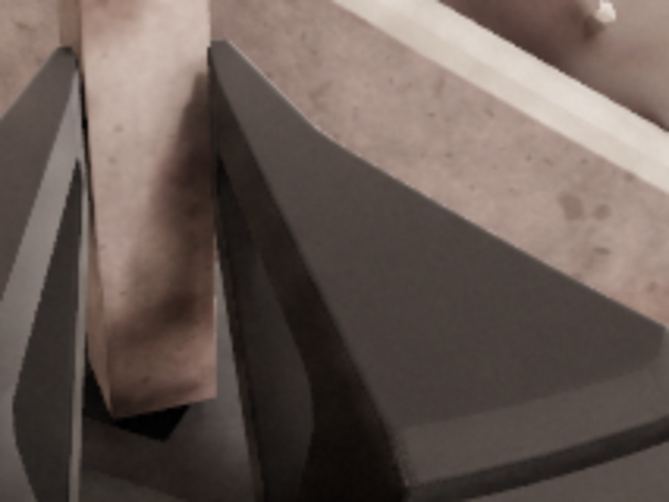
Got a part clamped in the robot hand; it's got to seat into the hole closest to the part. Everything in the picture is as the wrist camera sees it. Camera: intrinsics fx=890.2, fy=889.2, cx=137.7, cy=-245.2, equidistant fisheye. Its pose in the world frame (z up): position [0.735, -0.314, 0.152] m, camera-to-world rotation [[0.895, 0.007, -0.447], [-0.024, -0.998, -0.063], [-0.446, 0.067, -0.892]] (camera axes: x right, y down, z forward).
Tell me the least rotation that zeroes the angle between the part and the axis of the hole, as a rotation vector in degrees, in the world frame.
[0, 0, -1]
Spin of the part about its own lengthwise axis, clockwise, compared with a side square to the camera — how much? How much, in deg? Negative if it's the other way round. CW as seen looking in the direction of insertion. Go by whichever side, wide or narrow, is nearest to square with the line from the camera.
-14.4
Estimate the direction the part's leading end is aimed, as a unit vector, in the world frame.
[0.02, -1.00, 0.00]
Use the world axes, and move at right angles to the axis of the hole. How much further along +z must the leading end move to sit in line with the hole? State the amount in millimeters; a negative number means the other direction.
1.9
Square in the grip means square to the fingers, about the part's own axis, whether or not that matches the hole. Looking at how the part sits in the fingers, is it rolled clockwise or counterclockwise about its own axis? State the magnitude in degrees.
Counterclockwise, 14.9°
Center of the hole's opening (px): [137, 392]
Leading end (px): [150, 379]
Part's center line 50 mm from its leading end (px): [134, 104]
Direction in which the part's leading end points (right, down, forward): [0.05, 1.00, 0.06]
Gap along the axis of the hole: 1.9 mm
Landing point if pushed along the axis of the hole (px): [150, 387]
